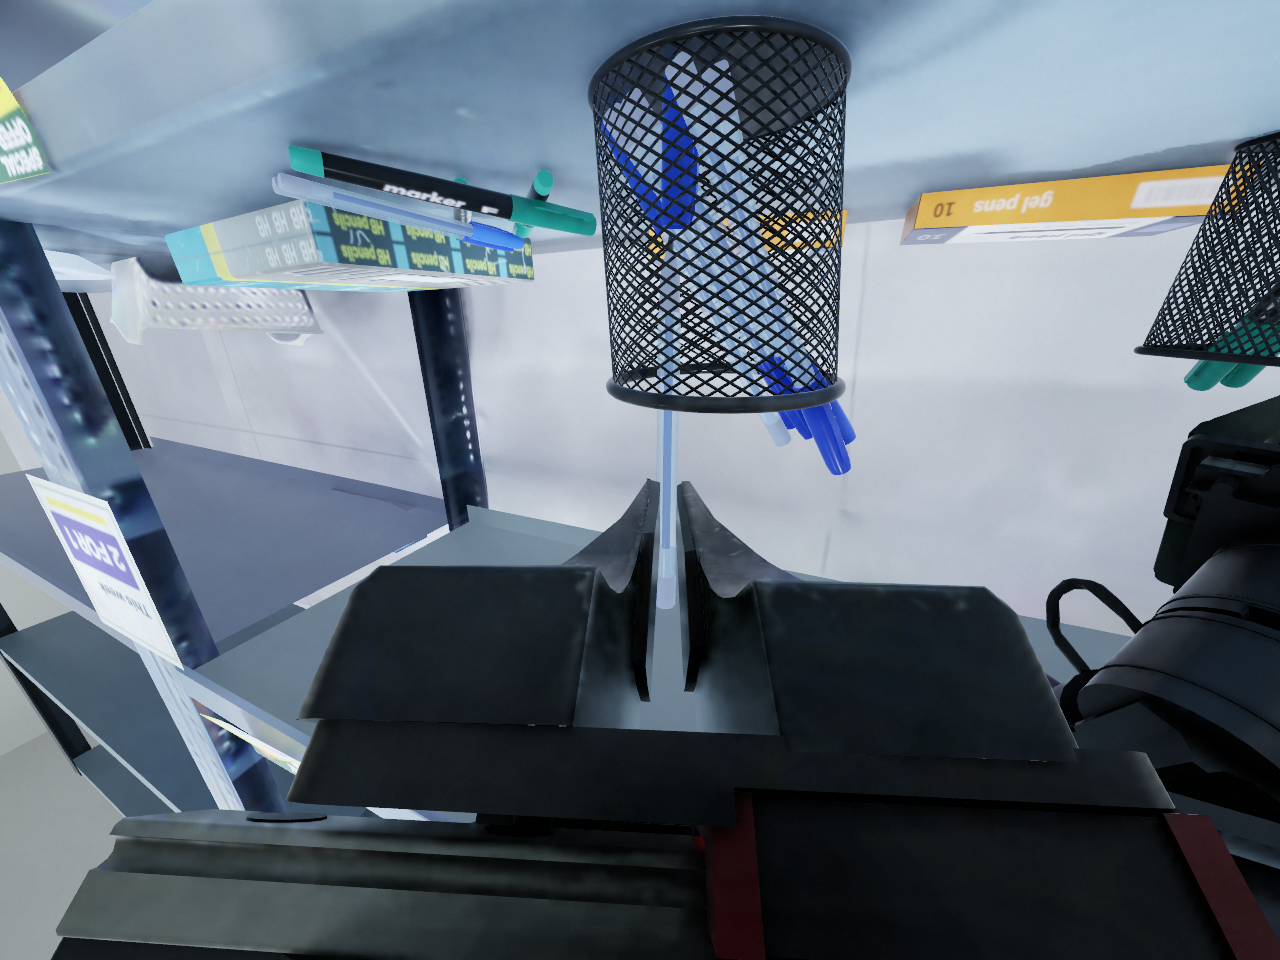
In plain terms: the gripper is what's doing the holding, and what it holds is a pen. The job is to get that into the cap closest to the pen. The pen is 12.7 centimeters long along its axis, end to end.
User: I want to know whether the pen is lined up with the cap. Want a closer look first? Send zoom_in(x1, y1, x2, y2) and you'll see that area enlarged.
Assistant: zoom_in(610, 190, 730, 310)
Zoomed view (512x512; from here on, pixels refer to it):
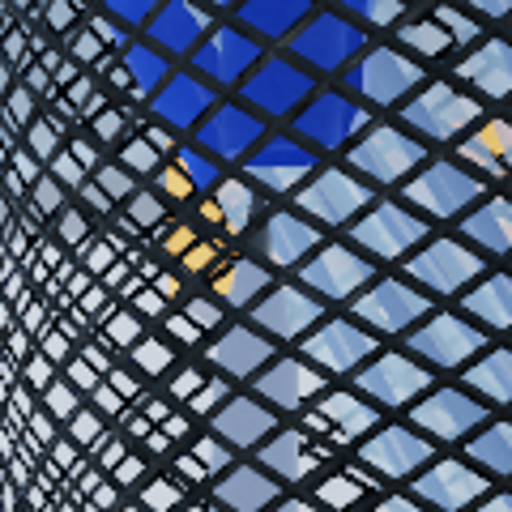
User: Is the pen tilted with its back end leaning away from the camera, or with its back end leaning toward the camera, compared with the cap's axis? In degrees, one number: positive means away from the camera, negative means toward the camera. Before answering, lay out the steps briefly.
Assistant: If it were straight, the pen would be seen about 82° from end-on
It's seen about 70° from end-on
Its back end leans 82 - 70 = 12° toward the camera, so its leading end points away from the camera
Answer: -12
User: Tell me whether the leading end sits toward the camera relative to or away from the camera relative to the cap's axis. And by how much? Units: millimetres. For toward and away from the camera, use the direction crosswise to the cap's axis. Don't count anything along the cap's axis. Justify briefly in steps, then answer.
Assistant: Leading end at [258, 179], cap at [284, 157]
Gap along the axis ≈ 1.4 mm
Pushed straight in, it lands at [258, 158]
Its miss has a component of 0.7 px toward the camera
Scale that way ≈ 2.32 px/mm
Offset = 0.7 / 2.32 = 0.3 mm
Answer: 0.3 mm toward
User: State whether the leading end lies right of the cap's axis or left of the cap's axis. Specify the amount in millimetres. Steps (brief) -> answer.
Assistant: Leading end at [258, 179], cap at [284, 157]
Gap along the axis ≈ 1.4 mm
Pushed straight in, it lands at [258, 158]
Its miss has a component of 25.5 px left
Scale that way ≈ 13.46 px/mm
Offset = 25.5 / 13.46 = 1.9 mm
Answer: 1.9 mm left
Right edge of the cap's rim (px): [335, 155]
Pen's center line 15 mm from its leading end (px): [255, 392]
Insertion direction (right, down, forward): [-0.02, -0.93, -0.37]
